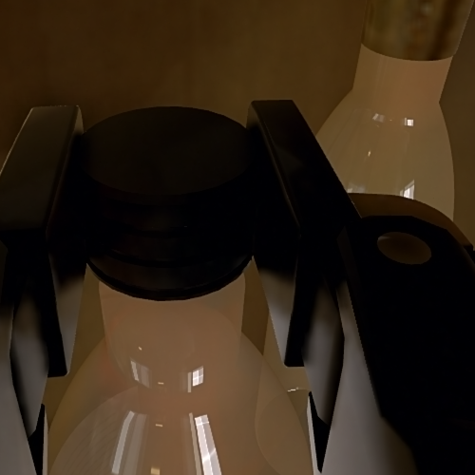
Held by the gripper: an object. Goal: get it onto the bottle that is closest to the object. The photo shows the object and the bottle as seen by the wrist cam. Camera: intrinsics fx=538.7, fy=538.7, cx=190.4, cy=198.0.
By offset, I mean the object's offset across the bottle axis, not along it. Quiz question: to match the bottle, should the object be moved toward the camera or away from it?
Toward it

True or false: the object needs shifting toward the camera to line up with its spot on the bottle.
True

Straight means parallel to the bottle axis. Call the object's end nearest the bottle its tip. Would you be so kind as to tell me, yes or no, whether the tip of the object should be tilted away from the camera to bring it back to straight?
Yes

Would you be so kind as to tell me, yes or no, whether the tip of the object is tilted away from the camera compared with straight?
No
